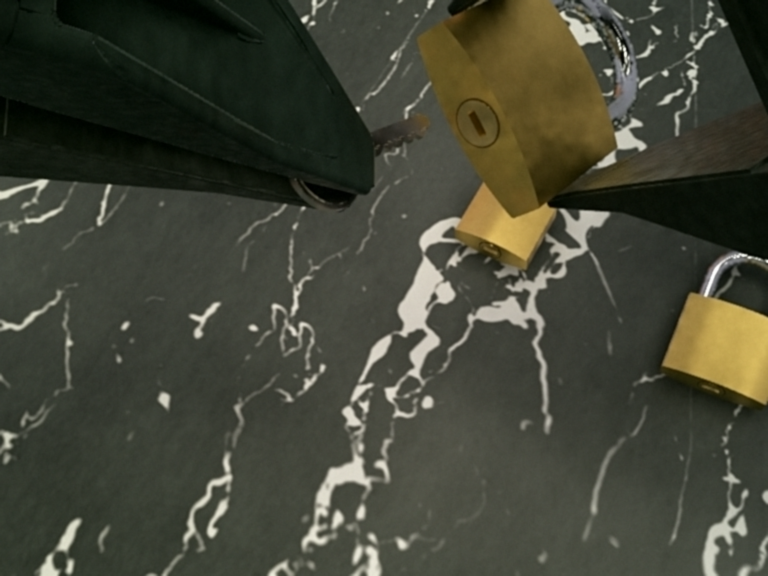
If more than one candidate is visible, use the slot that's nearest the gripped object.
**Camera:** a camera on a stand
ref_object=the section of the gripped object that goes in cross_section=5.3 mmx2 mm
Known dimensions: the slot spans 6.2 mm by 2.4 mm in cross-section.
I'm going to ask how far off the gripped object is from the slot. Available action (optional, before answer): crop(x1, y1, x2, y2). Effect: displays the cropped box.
crop(320, 20, 510, 210)
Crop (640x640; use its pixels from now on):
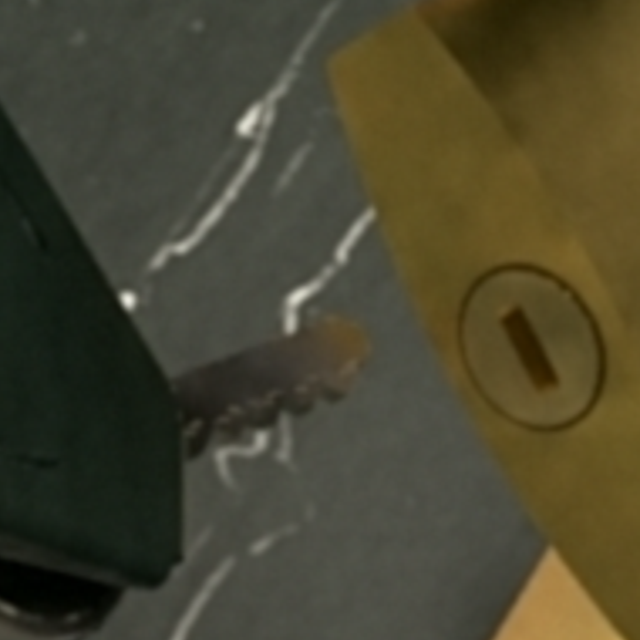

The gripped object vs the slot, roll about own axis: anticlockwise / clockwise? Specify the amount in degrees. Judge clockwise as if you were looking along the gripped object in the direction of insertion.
anticlockwise, 2°

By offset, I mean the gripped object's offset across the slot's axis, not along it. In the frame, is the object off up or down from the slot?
up

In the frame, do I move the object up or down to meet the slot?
down

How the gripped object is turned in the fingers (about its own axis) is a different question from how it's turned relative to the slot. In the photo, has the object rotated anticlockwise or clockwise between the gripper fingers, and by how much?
It has rotated 5° anticlockwise between the fingers.

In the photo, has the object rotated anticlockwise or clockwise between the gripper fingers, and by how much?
It has rotated 5° anticlockwise between the fingers.

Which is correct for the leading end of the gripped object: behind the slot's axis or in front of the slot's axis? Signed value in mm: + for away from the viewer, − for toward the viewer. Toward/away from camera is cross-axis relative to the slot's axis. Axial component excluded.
3

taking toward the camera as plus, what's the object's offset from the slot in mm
-3 mm
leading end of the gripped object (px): (358, 339)
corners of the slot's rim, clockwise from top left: (495, 314), (519, 301), (563, 384), (539, 396)
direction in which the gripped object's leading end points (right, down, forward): [0.66, -0.37, 0.65]
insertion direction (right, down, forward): [0.61, -0.46, 0.64]
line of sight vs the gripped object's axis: 43°
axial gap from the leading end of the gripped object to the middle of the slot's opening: 11 mm
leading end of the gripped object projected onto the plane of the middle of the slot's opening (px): (451, 284)
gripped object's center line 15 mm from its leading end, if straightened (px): (218, 422)
